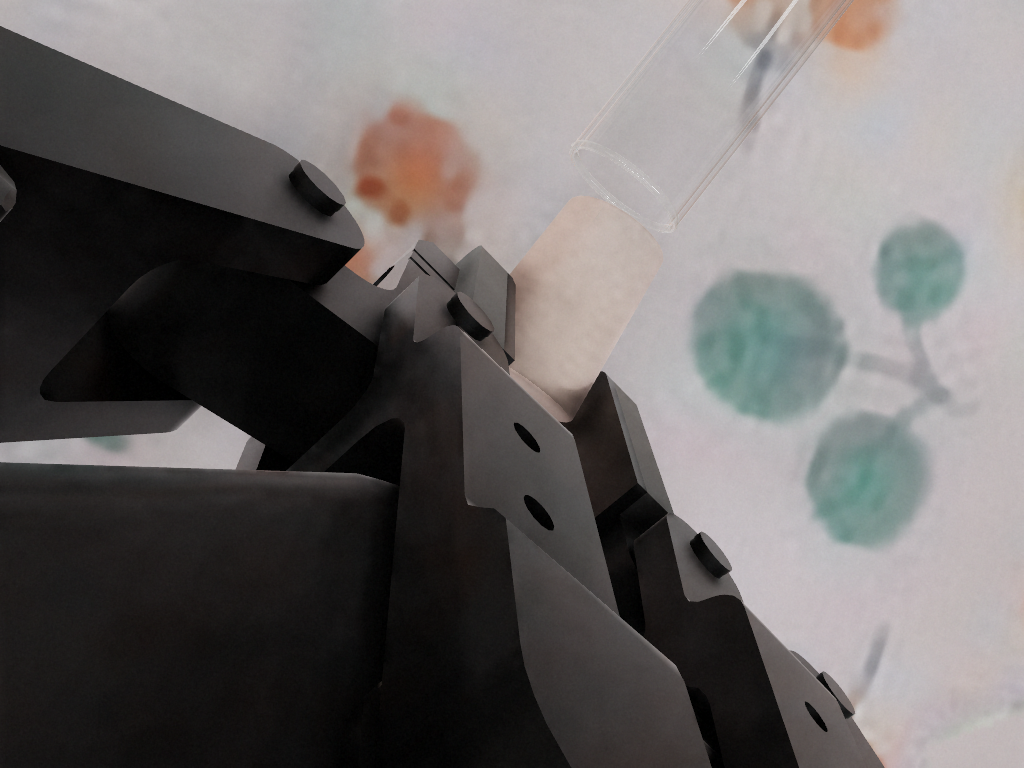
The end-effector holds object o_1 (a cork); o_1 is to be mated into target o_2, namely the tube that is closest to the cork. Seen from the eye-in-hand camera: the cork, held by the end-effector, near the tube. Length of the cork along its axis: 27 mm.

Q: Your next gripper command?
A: Tilt the cork's rear end 4° to the left and 6° away from the viewer, pivoting on its leading end. Move the cork 0.0030 m to the left and 0.0043 m away from the viewer. Then guide it straight in.

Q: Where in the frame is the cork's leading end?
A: (617, 229)

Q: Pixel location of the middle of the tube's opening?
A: (621, 190)

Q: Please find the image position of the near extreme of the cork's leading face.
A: (630, 213)

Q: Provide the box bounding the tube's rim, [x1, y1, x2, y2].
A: [574, 151, 668, 228]

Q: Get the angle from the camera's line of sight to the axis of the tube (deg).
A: 74°

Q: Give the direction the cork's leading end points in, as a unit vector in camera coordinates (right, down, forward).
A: [0.56, -0.81, 0.16]

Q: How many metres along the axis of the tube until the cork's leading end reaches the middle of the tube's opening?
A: 0.0061 m

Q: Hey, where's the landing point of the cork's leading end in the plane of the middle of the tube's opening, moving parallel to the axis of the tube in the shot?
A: (643, 196)

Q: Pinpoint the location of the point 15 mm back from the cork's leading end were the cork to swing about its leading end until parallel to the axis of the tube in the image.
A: (552, 312)

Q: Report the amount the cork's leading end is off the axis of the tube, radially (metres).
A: 0.0053 m
